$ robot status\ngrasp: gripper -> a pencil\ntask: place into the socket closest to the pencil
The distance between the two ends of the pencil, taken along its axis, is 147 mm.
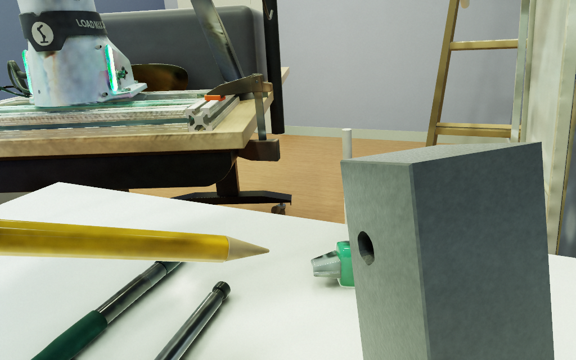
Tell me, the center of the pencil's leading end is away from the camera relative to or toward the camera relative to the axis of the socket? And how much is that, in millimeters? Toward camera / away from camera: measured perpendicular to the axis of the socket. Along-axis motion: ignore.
away, 3.5 mm
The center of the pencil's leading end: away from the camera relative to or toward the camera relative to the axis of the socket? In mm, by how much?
away, 3.5 mm
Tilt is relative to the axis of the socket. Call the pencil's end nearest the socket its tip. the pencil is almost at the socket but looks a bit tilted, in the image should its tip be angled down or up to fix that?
its tip should be angled up.
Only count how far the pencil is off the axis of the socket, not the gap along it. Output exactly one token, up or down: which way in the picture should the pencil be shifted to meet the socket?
down
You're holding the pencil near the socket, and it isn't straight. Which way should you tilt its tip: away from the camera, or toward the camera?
toward
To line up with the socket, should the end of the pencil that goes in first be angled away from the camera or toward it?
toward
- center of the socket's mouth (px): (365, 248)
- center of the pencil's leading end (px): (269, 250)
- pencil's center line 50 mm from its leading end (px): (69, 240)
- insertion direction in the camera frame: [0.95, -0.16, 0.26]
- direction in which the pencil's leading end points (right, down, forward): [0.85, 0.14, 0.51]
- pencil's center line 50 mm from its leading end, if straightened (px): (77, 291)
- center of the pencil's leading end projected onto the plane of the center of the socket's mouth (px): (356, 232)
